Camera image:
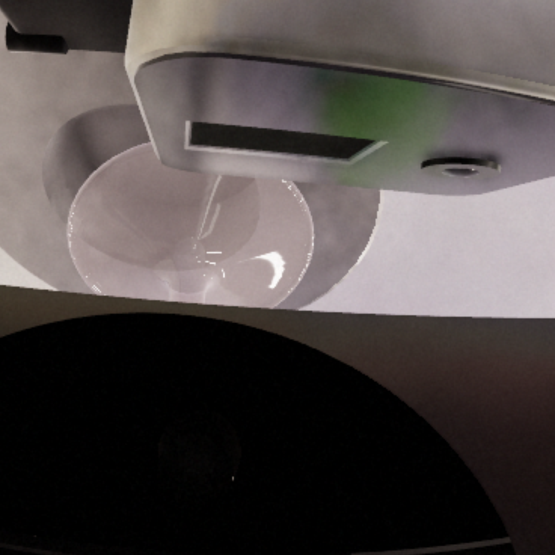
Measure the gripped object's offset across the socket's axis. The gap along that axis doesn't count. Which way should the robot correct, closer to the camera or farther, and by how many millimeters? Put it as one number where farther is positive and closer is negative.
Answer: +7.6 mm
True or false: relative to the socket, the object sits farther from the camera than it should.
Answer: False
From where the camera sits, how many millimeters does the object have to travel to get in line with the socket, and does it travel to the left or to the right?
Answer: 16.0 mm, to the left
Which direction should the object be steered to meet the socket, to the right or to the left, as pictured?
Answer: It should be steered to the left.
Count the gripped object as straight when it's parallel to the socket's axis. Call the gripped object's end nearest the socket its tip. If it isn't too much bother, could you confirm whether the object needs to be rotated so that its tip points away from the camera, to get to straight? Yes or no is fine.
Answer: No
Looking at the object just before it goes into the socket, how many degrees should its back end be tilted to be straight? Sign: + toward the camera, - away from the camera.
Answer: -9°
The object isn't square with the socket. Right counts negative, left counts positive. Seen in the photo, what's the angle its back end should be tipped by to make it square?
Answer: 6°
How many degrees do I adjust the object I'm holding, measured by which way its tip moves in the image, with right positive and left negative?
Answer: 6°
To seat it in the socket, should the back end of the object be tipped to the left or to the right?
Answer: left
